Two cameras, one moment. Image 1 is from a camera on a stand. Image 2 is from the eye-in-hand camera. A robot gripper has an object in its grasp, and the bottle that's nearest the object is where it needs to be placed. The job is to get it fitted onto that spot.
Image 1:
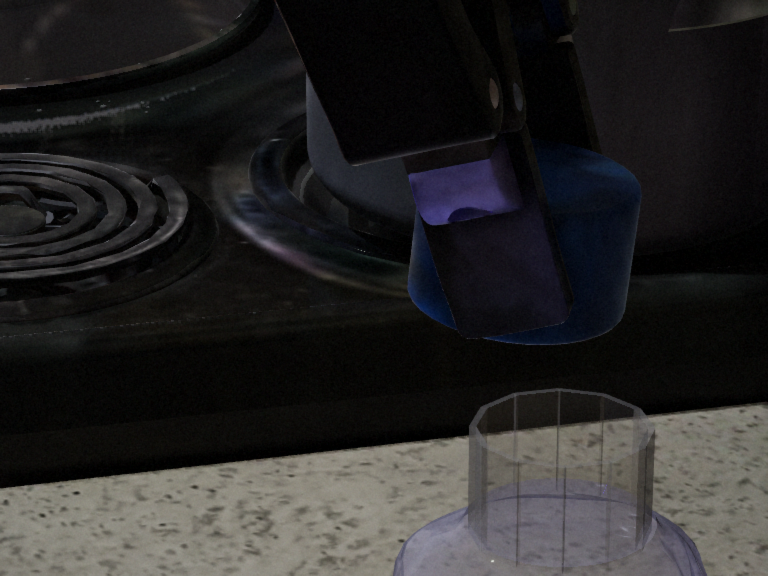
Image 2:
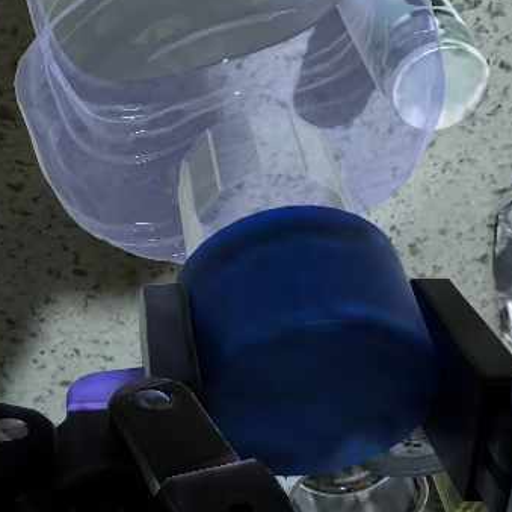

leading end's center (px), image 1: (514, 302)
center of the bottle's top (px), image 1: (561, 427)
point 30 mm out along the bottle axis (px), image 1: (565, 285)
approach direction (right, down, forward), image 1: [0.00, 0.92, 0.39]
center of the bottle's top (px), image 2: (271, 240)
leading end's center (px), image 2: (284, 289)
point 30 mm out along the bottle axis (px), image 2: (296, 339)
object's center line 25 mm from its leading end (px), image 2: (311, 399)
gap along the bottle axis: 26.7 mm
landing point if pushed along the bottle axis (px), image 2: (262, 204)
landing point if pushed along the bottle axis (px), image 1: (512, 428)
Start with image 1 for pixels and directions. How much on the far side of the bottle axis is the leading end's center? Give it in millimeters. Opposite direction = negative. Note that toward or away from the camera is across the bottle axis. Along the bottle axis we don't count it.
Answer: -1.1
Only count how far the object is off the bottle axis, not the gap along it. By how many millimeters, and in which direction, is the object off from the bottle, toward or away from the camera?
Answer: 1.1 mm toward the camera
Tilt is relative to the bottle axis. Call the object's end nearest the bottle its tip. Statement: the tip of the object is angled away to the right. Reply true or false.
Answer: false
